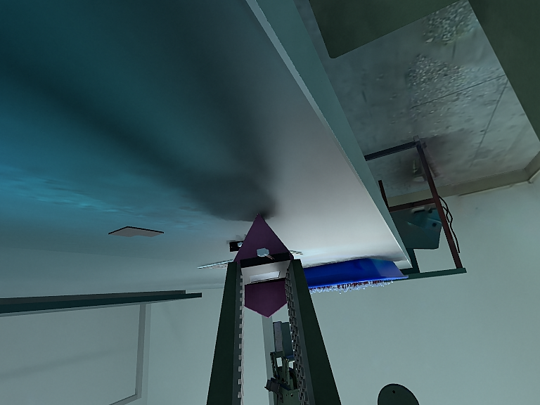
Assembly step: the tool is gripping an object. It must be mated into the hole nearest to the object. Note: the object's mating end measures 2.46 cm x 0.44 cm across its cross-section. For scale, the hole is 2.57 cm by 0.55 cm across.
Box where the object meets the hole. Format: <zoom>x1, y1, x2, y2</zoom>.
<zoom>220, 210, 320, 310</zoom>
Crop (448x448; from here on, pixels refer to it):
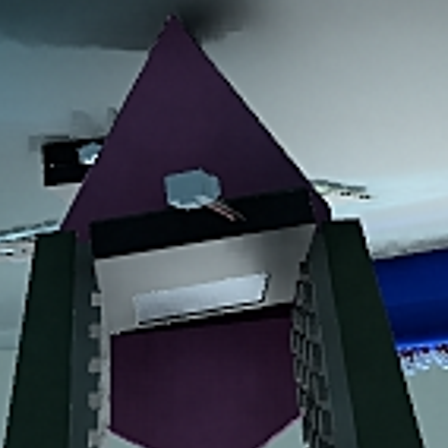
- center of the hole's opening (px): (199, 306)
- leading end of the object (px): (197, 300)
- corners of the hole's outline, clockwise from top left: (104, 295), (290, 274), (295, 316), (107, 337)
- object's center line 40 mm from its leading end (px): (204, 190)
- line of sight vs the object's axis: 16°
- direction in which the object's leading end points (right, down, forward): [-0.04, 0.52, 0.85]

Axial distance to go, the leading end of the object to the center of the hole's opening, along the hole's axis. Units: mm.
Hard to tell from nearly end-on: probably 0 to 15 mm. A side view would settle it.
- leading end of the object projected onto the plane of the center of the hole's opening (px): (201, 303)

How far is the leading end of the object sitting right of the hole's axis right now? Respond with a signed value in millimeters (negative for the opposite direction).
0

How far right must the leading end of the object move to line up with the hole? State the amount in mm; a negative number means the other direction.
0

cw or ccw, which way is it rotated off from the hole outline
ccw

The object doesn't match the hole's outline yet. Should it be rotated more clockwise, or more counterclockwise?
It should be rotated more clockwise.

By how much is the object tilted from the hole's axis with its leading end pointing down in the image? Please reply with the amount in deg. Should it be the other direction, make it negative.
12

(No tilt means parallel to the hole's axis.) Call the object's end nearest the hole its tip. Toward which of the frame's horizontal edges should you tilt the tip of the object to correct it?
Toward the top edge

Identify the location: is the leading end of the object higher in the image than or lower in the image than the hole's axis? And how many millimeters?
0 mm

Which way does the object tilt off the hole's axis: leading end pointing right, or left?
left

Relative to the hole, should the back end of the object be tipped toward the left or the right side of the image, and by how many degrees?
Toward the left side, 6 degrees

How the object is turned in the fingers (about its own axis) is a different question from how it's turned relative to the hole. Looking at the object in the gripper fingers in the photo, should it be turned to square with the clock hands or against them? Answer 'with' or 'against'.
with

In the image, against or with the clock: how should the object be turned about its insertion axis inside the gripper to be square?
with the clock
